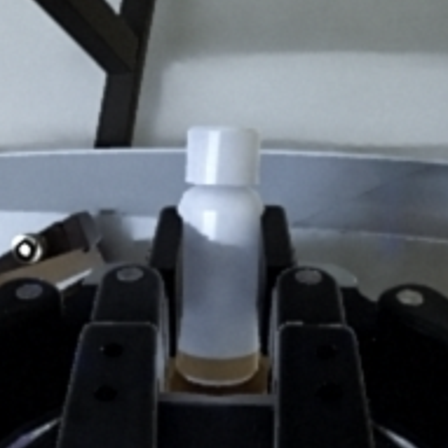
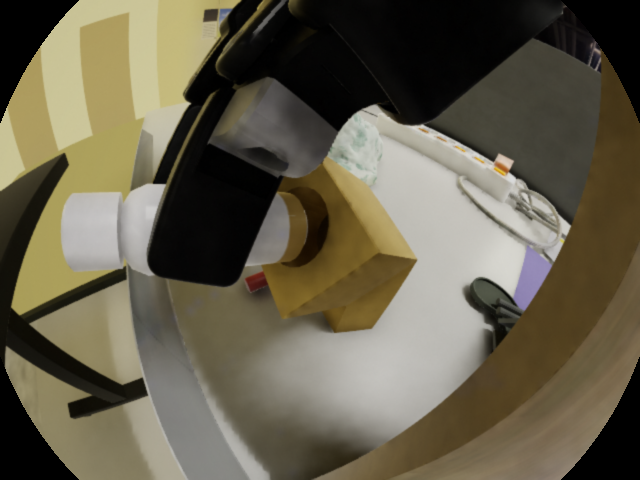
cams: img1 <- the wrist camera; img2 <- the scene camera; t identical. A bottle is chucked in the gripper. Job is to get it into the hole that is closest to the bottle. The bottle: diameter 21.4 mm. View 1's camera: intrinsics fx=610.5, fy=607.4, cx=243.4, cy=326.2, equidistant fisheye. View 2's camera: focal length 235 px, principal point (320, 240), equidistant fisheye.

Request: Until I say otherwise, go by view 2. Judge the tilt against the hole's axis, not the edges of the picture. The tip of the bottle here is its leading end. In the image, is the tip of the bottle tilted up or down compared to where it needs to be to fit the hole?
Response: up
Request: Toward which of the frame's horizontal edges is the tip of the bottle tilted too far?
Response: Toward the top edge
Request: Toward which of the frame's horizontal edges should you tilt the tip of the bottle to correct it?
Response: Toward the bottom edge
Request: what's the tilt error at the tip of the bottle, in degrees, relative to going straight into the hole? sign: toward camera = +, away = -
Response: +9°
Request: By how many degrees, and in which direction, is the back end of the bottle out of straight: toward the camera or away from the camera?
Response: 9°, away from the camera
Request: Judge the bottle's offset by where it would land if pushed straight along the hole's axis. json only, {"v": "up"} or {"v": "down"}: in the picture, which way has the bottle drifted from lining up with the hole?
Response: {"v": "down"}
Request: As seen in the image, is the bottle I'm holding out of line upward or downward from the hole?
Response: downward
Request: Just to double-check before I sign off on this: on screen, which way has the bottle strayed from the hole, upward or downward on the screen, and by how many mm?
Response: Downward, 1 mm
